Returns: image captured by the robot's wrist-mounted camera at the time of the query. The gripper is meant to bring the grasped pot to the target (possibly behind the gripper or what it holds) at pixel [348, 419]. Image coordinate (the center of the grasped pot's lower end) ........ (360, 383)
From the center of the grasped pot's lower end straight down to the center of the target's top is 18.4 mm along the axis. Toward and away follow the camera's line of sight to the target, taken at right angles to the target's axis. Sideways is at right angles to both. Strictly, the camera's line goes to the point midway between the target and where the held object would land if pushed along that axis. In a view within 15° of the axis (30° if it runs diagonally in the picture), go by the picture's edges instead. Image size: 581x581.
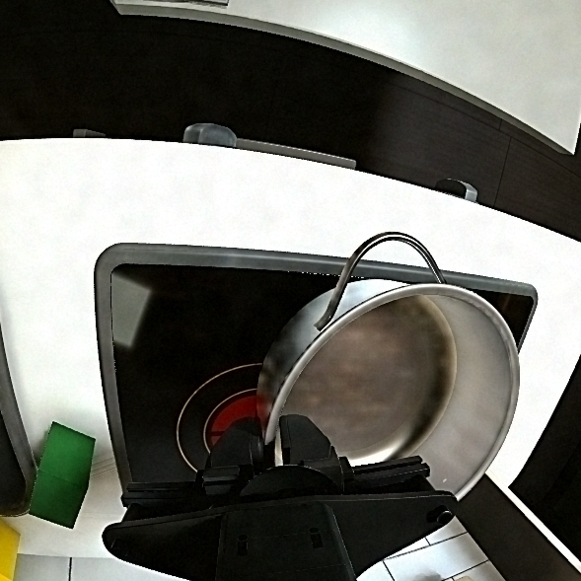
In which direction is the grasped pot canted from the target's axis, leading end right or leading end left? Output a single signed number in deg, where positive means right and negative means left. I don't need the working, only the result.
-5

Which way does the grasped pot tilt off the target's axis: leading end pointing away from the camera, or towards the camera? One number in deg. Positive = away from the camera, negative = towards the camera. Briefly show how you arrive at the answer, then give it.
If it were straight, the grasped pot would be seen about 43° from end-on
It's seen about 35° from end-on
Its rear end leans 43 - 35 = 8° towards the camera, so its leading end points away from the camera
=> 8

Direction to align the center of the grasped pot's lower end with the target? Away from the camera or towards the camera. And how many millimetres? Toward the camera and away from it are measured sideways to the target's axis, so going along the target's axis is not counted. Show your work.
Leading end at (360, 383), target at (348, 419)
Gap along the axis ≈ 18.4 mm
Pushed straight on, it lands at (346, 366)
Its miss has a component of 45.2 px towards the camera
Scale that way ≈ 1.25 px/mm
Offset = 45.2 / 1.25 = 36.2 mm
=> away, 36.2 mm
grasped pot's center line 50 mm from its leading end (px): (410, 430)
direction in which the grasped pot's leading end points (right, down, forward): [-0.38, -0.28, 0.88]
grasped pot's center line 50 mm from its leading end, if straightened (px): (409, 446)
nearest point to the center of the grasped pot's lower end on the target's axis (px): (360, 438)
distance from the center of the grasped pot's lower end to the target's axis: 40.0 mm
